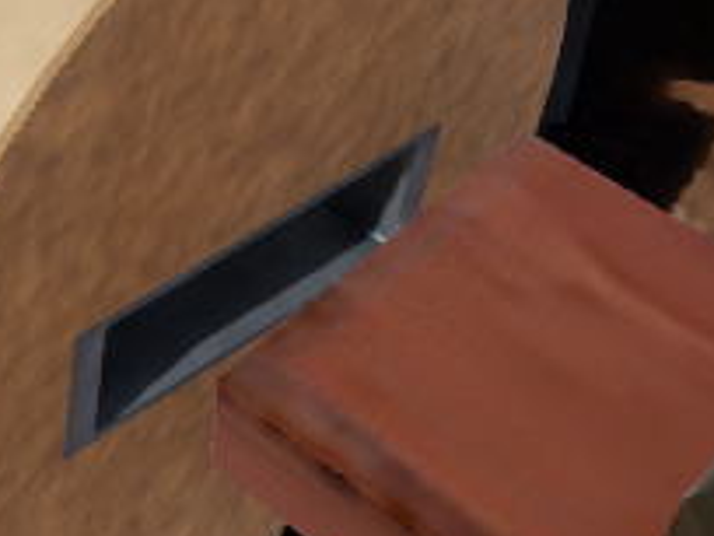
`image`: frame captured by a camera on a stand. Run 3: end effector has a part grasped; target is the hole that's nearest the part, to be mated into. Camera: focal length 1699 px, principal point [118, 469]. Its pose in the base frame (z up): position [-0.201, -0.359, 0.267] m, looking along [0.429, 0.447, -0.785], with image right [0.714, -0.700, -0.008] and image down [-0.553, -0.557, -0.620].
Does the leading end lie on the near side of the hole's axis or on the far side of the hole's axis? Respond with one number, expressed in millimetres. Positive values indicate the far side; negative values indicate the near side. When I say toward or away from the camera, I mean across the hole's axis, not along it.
1.1

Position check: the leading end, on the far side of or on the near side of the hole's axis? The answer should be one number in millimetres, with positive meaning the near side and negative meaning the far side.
-1.1

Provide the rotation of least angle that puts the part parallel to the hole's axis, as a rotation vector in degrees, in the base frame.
[-1, 0, 0]

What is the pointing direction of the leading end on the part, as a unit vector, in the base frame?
[0.00, 1.00, 0.01]

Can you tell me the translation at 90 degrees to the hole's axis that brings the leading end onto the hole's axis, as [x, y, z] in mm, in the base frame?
[-6.2, 0.0, -3.5]

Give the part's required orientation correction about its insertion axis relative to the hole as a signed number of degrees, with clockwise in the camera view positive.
10°

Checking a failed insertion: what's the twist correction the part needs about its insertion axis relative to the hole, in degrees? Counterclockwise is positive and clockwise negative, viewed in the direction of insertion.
-10°

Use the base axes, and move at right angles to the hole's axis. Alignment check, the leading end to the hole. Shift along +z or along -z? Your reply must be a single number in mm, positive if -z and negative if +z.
3.5

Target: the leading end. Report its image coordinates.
[370, 292]

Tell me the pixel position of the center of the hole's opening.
[262, 282]

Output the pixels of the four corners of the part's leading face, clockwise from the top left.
[212, 379], [524, 126], [503, 219], [209, 466]

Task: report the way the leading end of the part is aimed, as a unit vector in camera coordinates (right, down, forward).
[-0.70, -0.56, 0.43]

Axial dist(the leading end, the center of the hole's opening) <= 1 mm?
no

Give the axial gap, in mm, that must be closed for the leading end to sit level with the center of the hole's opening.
13.6 mm

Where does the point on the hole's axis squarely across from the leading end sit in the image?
[337, 334]

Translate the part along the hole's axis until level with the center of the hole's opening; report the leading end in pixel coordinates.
[294, 241]
